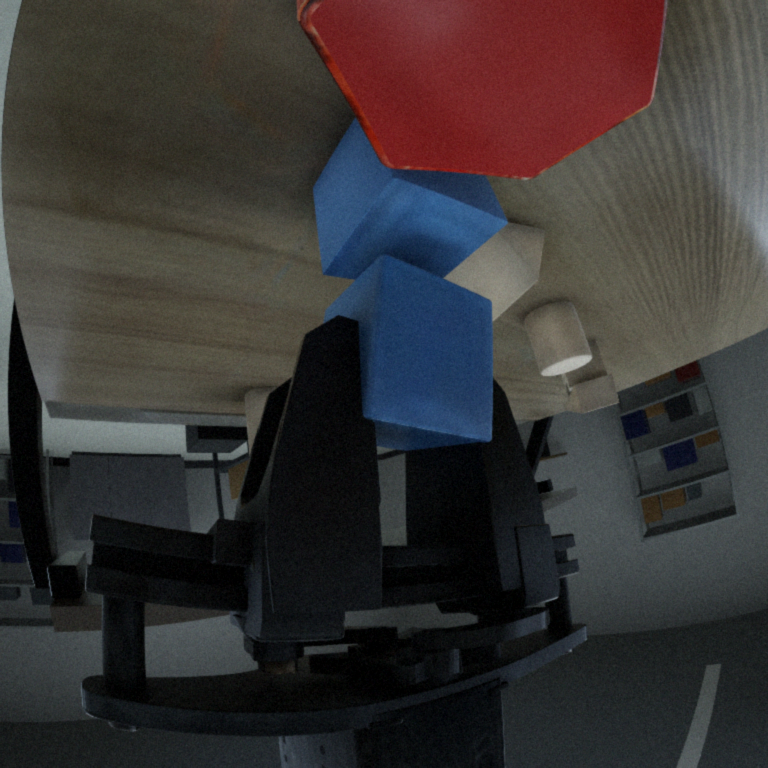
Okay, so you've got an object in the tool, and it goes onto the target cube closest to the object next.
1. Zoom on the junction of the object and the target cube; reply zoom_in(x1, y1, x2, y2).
zoom_in(200, 60, 600, 460)
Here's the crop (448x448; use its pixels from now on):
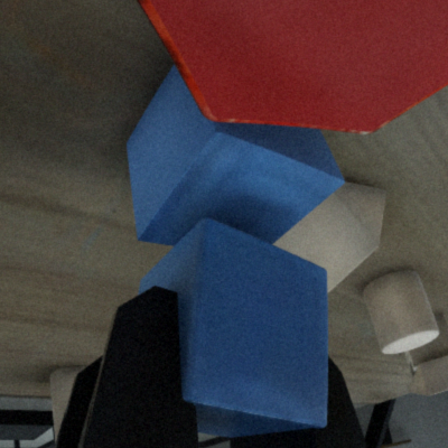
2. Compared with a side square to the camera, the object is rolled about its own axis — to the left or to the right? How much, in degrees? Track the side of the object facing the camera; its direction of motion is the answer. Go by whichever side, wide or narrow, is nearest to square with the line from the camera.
30° right
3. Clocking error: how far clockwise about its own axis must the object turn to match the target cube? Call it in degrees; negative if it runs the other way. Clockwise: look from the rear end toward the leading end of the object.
1
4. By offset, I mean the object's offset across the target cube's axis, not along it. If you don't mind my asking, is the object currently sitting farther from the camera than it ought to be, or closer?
farther
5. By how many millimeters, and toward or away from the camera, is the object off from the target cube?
9.2 mm away from the camera.
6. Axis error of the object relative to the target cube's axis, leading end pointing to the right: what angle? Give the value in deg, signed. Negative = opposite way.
15
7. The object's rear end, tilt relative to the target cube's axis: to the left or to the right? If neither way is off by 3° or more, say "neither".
left
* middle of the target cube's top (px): [240, 209]
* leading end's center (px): [229, 272]
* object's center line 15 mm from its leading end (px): [223, 344]
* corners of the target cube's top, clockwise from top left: [216, 130], [347, 182], [254, 261], [135, 241]
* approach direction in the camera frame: [-0.18, -0.94, 0.30]
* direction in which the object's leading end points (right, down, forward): [0.09, -0.95, 0.28]
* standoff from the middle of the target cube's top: 7.7 mm
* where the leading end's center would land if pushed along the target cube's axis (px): [221, 240]
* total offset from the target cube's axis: 10.5 mm
